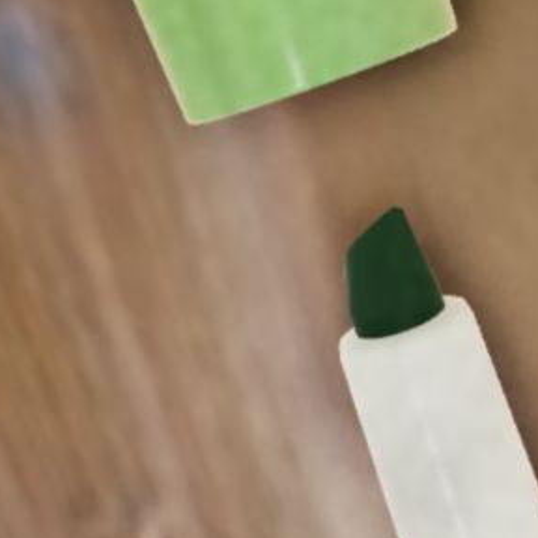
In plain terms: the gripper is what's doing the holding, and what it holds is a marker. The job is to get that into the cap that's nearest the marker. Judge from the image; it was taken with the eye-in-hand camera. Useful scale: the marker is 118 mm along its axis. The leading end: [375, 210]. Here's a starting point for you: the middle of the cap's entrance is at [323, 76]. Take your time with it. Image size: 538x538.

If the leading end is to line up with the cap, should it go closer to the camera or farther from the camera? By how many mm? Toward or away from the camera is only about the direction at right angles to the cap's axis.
Can't tell exactly from this view: probably between 2 mm closer and 9 mm farther. A closer look or another angle would help.
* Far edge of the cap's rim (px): [322, 72]
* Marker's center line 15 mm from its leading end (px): [458, 448]
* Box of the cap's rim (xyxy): [207, 35, 439, 118]
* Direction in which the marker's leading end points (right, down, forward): [-0.31, -0.92, -0.24]
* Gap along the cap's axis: 8 mm
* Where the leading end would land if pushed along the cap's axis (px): [326, 76]
